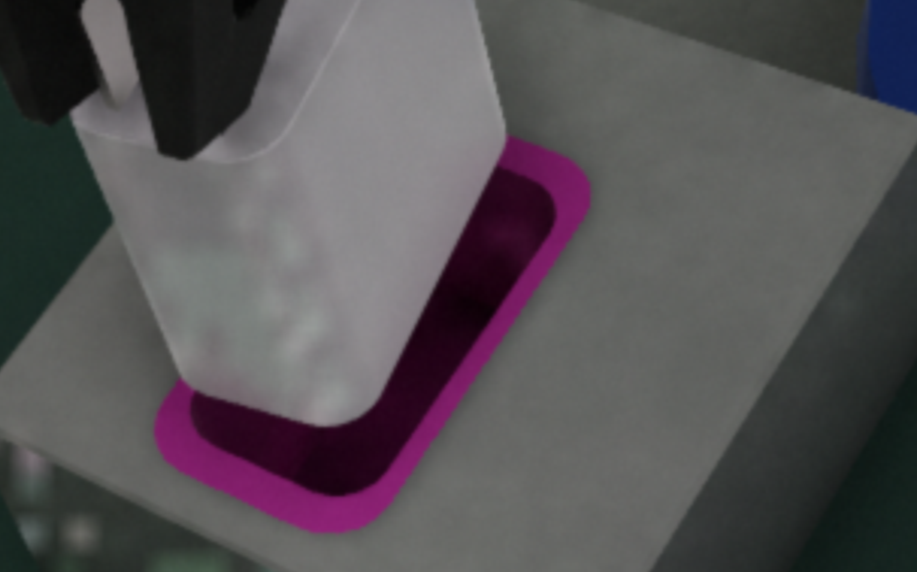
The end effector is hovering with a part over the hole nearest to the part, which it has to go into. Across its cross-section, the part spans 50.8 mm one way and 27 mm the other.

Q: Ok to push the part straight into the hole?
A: No. Twist the part 8° clockwise, as seen from its top. Move the part 1.3 mm to the right and 5.3 mm toward the viewer. Then slide it straight in.
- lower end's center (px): [343, 245]
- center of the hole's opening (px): [373, 309]
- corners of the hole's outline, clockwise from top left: [388, 124], [576, 195], [358, 513], [168, 424]
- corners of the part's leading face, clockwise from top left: [329, 71], [522, 113], [359, 439], [159, 382]
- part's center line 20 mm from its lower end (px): [310, 145]
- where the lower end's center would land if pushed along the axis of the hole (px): [354, 279]
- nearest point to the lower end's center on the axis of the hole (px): [363, 275]
